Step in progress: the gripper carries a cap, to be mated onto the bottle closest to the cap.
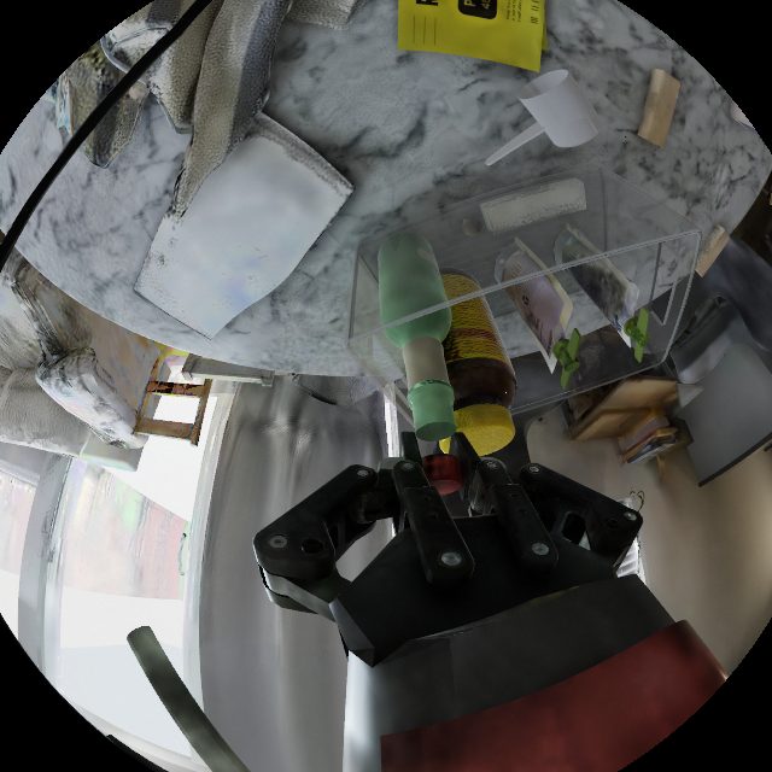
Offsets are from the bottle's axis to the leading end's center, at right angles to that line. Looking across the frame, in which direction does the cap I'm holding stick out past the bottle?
To the left.
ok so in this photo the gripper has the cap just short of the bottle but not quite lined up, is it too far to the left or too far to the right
too far to the left
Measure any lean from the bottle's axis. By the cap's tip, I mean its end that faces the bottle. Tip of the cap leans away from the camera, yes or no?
Yes
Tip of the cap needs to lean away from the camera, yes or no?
No
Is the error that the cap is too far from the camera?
Yes
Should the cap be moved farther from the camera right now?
No
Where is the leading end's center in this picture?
(435, 464)
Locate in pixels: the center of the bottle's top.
(436, 432)
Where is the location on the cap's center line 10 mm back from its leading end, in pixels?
(437, 482)
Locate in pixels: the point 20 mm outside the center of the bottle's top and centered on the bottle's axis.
(441, 467)
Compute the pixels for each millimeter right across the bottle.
1.9
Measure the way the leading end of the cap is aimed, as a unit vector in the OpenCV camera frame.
[-0.02, -0.76, 0.65]
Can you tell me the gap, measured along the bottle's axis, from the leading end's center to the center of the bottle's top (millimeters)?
16 mm
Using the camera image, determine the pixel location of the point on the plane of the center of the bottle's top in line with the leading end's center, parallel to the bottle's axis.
(432, 435)
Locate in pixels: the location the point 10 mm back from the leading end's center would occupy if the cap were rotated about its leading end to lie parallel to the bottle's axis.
(438, 482)
